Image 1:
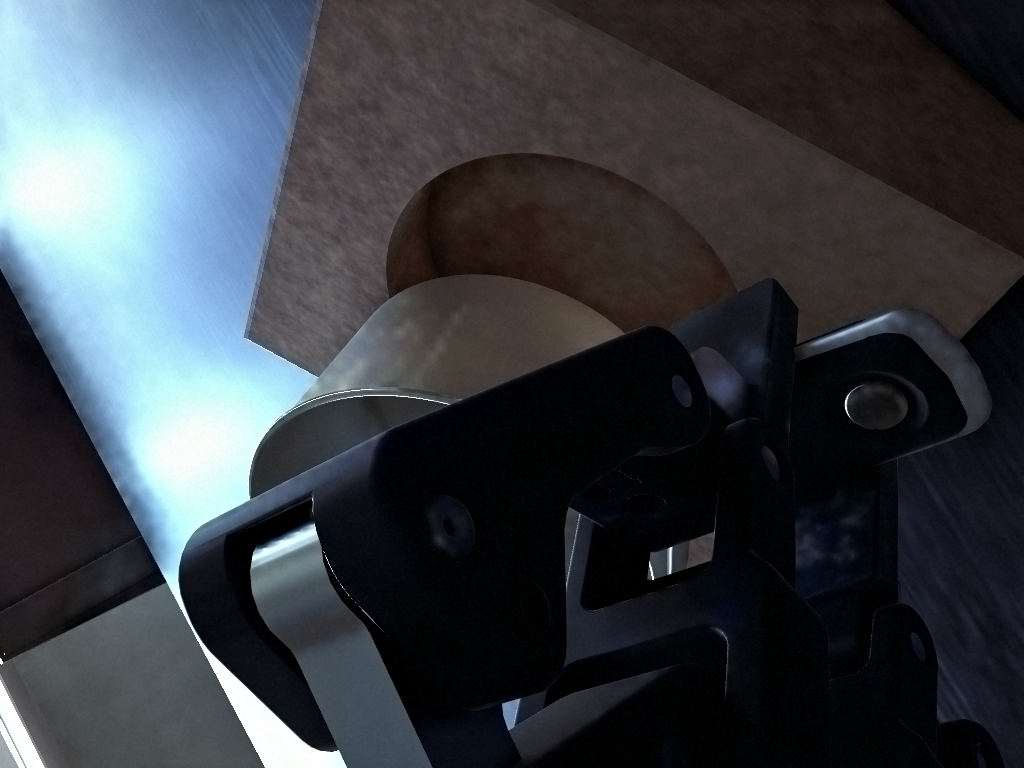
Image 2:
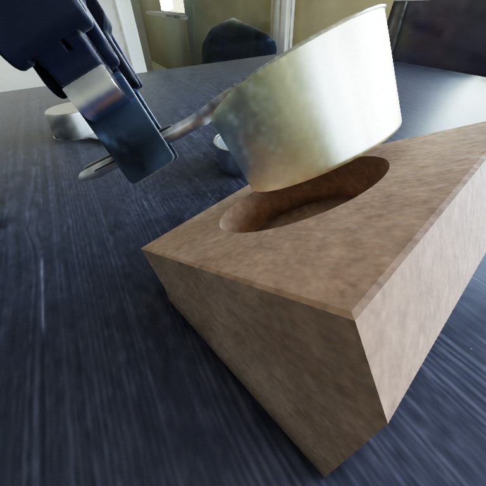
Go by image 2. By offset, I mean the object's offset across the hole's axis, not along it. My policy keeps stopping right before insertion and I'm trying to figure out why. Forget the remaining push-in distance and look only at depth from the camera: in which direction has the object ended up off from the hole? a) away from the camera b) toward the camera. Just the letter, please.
a
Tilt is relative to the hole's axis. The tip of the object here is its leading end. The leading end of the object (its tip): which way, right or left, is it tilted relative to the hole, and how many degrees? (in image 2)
Right, 4°
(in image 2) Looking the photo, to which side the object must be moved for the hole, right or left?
Left
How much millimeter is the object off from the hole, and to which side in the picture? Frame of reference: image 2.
15.9 mm to the right
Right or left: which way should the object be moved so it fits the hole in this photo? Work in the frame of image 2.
left
